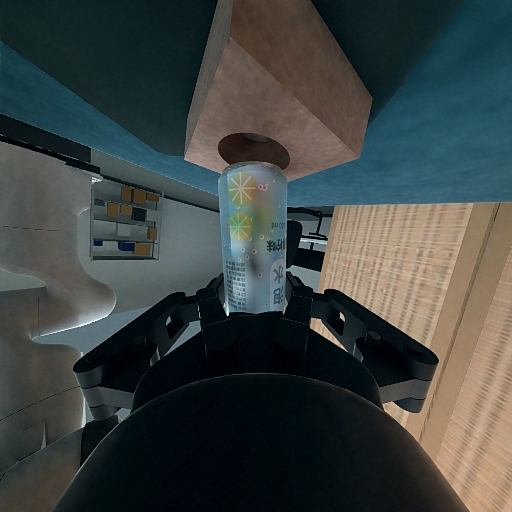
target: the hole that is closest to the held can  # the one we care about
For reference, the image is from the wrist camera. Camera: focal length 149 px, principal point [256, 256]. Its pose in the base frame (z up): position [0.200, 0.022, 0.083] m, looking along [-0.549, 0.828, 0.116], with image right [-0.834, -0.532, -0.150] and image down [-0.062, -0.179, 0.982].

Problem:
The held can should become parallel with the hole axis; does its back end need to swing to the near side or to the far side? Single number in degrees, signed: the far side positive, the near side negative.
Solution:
-4
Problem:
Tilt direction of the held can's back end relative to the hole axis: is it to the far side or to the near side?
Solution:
far side
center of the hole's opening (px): [254, 158]
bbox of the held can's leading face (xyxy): [221, 160, 282, 182]
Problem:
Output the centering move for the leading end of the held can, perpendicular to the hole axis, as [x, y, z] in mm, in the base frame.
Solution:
[0.3, 0.4, 0.0]
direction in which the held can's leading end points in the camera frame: [-0.01, -0.98, -0.19]
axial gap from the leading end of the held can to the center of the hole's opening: 12 mm
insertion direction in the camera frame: [0.15, -0.98, -0.12]
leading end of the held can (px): [252, 173]
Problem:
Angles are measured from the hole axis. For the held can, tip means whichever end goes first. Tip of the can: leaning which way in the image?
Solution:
Left
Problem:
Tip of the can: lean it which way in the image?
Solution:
Right
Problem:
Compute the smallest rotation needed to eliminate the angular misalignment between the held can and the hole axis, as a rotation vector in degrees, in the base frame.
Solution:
[-1, 10, 0]
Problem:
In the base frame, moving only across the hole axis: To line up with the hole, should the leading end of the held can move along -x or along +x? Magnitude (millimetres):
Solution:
0 mm
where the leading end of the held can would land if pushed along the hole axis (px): [254, 158]
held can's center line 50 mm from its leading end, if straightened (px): [243, 235]
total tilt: 10°
